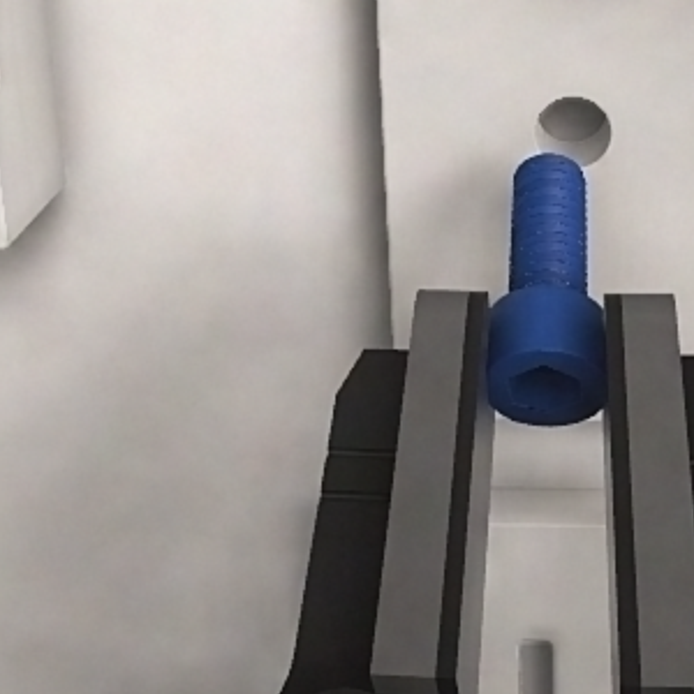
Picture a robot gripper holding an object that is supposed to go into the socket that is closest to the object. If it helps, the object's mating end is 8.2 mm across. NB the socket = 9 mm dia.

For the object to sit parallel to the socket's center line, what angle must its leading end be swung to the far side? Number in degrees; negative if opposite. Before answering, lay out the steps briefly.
If it were straight, the object would be seen about 22° from end-on
It's seen about 47° from end-on
Its rear end leans 47 - 22 = 25° to the far side, so its leading end points to the near side
Answer: 25
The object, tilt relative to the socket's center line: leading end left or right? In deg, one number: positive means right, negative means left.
2
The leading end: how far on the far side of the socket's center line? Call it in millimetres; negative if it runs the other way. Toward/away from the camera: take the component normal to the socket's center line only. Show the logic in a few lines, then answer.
Leading end at (549, 178), socket at (572, 133)
Gap along the axis ≈ 10.4 mm
Pushed straight in, it lands at (549, 146)
Its miss has a component of 12.4 px to the far side
Scale that way ≈ 7.74 px/mm
Offset = 12.4 / 7.74 = 1.6 mm
Answer: 1.6
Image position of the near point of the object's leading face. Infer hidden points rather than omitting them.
(548, 153)
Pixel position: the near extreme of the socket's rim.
(571, 97)
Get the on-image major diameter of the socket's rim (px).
75
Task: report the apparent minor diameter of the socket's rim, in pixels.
70
